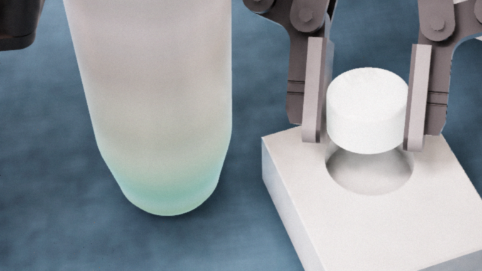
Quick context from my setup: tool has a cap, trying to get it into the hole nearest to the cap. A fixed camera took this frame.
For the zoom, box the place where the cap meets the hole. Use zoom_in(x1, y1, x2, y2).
zoom_in(290, 40, 450, 200)
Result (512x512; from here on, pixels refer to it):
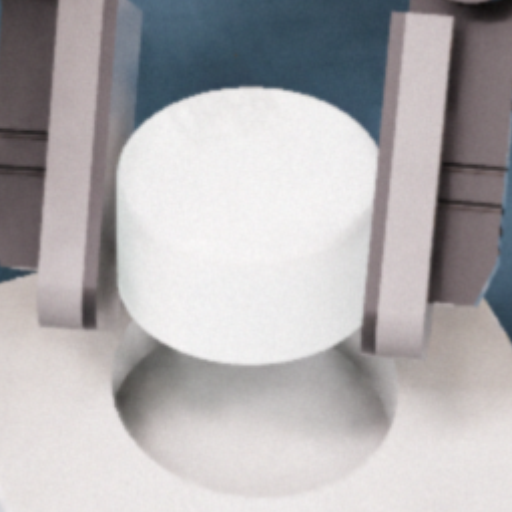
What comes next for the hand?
Swing the cap's tail end 4° right and 8° closer to the camera, pivoting on its bottom. Move the cap 1.8 mm right and 5.9 mm closer to the camera. Then slide it straight in.
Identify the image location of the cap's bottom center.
[249, 275]
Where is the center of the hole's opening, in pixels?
[254, 381]
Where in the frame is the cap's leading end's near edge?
[239, 365]
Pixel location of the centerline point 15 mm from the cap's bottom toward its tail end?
[250, 176]
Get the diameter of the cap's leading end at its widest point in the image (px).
266 px
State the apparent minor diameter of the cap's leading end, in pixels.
175 px
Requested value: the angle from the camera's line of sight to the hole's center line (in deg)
38°
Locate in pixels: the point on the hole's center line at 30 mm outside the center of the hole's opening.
[271, 215]
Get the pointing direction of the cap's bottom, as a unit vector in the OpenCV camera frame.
[0.07, 0.74, 0.67]
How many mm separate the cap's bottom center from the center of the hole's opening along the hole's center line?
12.2 mm
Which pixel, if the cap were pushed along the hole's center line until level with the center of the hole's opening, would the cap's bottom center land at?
[243, 341]
